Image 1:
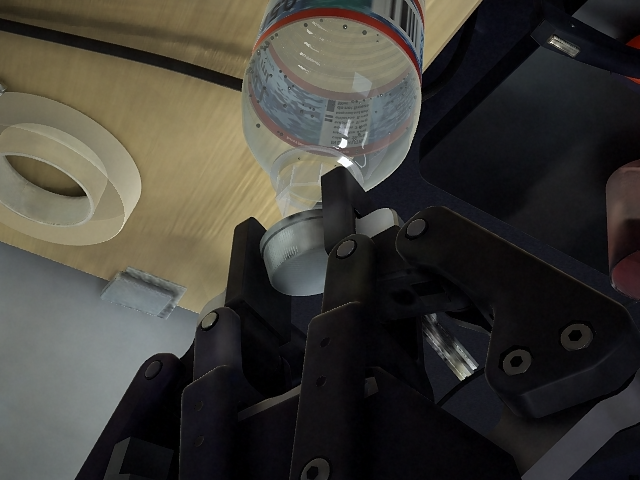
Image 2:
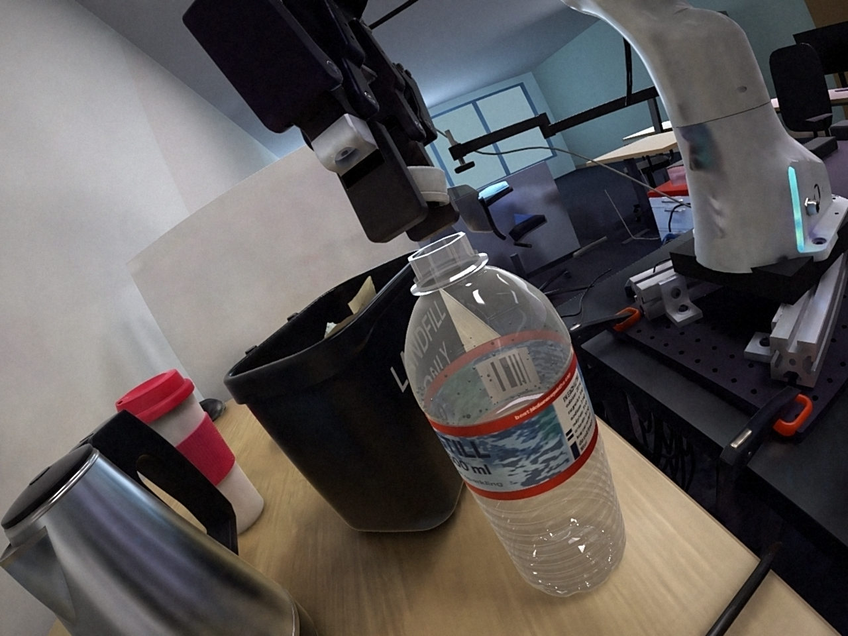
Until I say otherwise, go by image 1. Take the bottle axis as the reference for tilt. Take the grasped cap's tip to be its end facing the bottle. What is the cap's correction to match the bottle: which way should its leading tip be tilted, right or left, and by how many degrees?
Right, 22 degrees
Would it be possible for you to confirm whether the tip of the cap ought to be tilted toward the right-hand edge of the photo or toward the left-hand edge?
It ought to be tilted toward the right-hand edge.
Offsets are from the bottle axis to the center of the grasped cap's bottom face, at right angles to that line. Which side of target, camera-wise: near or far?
Near.
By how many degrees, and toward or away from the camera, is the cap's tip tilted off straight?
3 degrees, toward the camera.
